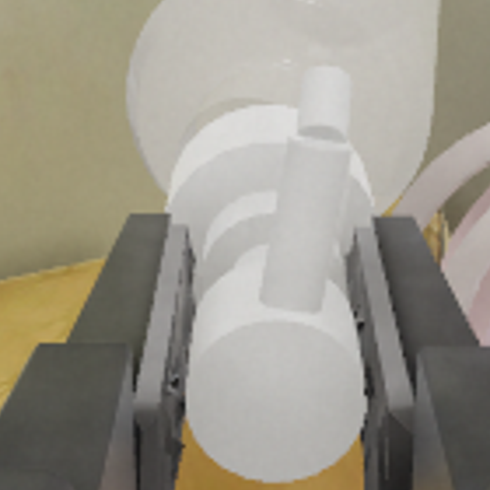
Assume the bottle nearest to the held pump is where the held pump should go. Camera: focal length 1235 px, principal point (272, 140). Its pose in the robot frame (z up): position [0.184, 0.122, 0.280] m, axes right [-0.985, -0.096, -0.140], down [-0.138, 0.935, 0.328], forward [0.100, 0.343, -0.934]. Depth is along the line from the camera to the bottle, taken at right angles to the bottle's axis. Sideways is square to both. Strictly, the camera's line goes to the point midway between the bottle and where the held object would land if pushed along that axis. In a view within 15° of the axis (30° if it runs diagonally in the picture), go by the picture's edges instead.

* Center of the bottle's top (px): (264, 134)
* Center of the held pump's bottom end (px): (269, 200)
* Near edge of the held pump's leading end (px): (306, 109)
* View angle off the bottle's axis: 21 deg
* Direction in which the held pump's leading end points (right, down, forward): [-0.02, -0.26, 0.96]
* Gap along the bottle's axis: 18.2 mm
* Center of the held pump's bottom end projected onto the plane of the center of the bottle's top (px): (288, 151)
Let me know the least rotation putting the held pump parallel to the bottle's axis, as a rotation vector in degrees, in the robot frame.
[-5, 9, 0]
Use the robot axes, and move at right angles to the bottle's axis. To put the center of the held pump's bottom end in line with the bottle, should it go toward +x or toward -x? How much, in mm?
+x, 3.6 mm
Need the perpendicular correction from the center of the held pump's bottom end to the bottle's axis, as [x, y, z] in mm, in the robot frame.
[3.6, -2.0, 0.0]
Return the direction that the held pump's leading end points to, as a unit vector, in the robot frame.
[0.16, 0.09, -0.98]
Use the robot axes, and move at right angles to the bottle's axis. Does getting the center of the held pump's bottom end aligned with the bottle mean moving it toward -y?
Yes
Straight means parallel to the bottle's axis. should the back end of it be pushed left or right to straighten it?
left
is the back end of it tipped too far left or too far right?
right
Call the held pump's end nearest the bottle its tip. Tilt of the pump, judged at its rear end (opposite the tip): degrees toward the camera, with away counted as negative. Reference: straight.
7°
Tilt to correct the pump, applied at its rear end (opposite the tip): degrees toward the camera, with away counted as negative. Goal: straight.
-7°
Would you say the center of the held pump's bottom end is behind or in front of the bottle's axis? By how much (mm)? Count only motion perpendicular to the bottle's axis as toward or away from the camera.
Behind, 0.9 mm
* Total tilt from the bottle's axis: 10 deg
